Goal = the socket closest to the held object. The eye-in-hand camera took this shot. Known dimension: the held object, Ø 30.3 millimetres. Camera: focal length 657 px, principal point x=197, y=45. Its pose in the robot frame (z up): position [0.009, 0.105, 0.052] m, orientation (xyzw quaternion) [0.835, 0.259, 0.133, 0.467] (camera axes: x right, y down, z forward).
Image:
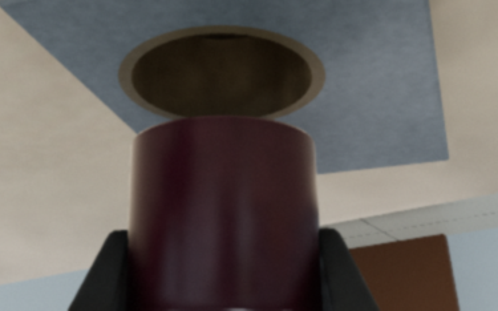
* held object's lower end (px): x=222, y=147
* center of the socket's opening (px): x=221, y=82
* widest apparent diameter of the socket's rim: 180 px
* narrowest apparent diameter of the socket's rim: 87 px
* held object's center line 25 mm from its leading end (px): x=223, y=308
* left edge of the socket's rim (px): x=131, y=81
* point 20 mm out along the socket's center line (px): x=221, y=191
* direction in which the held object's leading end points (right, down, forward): [0.01, -0.89, 0.45]
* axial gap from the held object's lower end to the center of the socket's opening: 13 mm
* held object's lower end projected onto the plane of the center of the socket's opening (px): x=222, y=80
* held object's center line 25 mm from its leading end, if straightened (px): x=222, y=306

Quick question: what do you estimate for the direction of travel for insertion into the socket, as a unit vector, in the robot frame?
[0.00, 0.00, -1.00]

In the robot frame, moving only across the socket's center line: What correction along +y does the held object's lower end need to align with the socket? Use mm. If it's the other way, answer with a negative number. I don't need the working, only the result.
-1

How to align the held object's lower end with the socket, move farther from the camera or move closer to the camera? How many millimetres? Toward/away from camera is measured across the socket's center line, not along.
farther, 1 mm

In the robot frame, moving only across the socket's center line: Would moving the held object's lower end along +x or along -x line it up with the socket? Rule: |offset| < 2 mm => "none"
none

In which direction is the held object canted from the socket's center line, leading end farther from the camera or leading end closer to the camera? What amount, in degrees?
closer, 5.1 degrees

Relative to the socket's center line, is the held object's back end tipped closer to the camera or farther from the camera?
farther

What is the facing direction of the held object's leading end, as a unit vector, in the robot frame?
[-0.06, 0.07, -1.00]
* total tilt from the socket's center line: 5.1 degrees
